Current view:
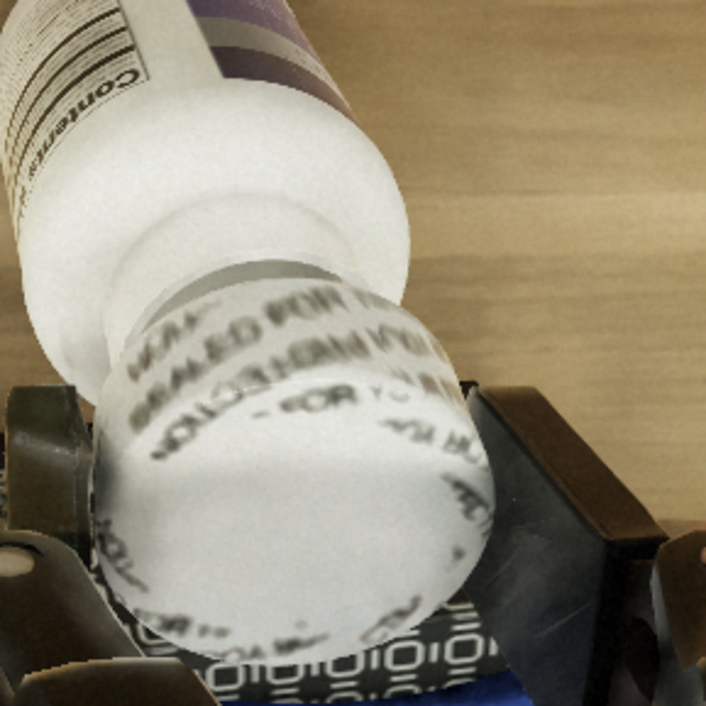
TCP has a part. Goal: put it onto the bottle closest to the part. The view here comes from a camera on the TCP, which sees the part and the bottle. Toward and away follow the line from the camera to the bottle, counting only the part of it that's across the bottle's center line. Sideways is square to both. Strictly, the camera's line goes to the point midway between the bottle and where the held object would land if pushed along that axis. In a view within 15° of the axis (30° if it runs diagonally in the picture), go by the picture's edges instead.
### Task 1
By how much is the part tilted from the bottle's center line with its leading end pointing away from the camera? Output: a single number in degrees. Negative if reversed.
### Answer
-3.9

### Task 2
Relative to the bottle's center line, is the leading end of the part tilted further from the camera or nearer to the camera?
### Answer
Nearer

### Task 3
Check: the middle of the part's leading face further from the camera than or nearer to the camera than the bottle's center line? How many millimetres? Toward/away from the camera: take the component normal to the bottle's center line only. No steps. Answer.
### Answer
Further, 0.3 mm

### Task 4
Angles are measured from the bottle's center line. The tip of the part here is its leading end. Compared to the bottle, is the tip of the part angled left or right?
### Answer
Right.

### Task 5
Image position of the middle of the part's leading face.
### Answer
(273, 418)

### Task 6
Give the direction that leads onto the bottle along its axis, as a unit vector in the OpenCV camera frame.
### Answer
[-0.07, -0.54, 0.84]

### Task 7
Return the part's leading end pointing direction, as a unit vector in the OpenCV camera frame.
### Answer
[-0.01, -0.62, 0.79]

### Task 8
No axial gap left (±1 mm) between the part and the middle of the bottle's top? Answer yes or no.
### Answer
No

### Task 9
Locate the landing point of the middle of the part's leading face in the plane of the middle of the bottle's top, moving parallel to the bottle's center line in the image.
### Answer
(257, 375)

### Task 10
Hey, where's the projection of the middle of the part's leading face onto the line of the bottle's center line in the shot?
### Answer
(272, 416)
